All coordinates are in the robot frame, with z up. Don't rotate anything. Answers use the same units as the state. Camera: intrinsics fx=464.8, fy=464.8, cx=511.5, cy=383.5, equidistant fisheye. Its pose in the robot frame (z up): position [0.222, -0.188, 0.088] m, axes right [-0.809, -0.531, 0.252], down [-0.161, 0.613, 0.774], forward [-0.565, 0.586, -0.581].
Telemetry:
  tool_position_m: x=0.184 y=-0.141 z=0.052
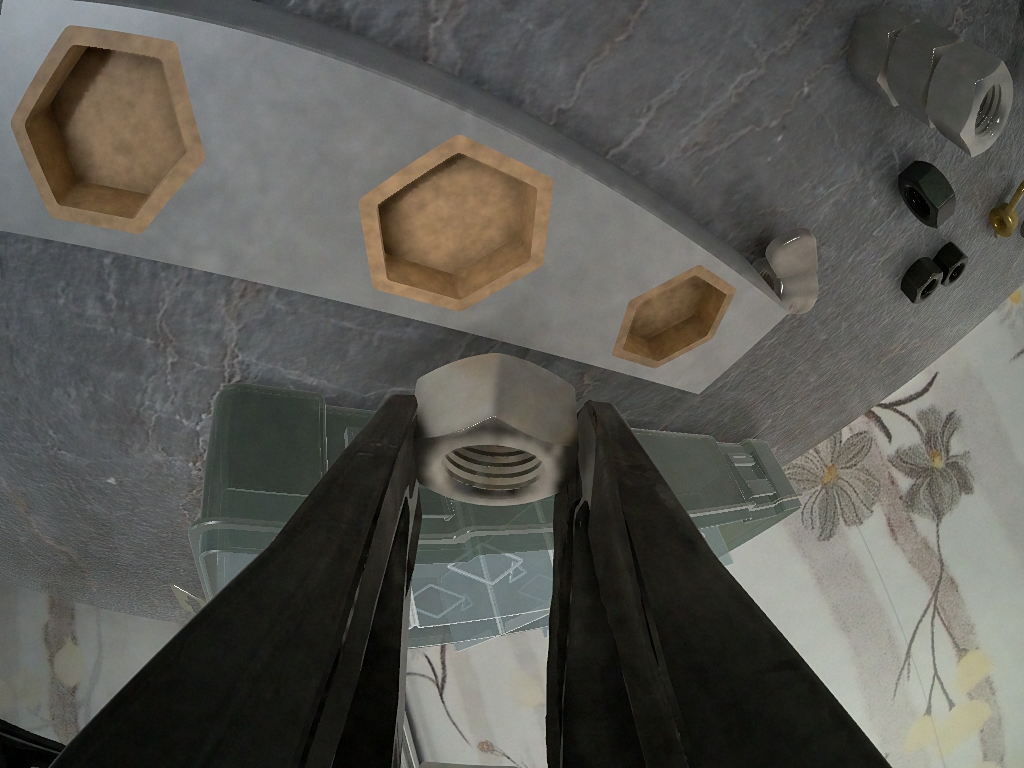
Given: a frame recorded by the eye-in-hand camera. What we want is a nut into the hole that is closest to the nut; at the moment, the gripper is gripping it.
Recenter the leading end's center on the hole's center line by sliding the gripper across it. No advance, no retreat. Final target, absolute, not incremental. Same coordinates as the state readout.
x=0.194 y=-0.156 z=0.052

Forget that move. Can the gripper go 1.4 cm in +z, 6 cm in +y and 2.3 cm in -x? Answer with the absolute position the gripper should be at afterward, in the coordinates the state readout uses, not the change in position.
x=0.161 y=-0.081 z=0.066
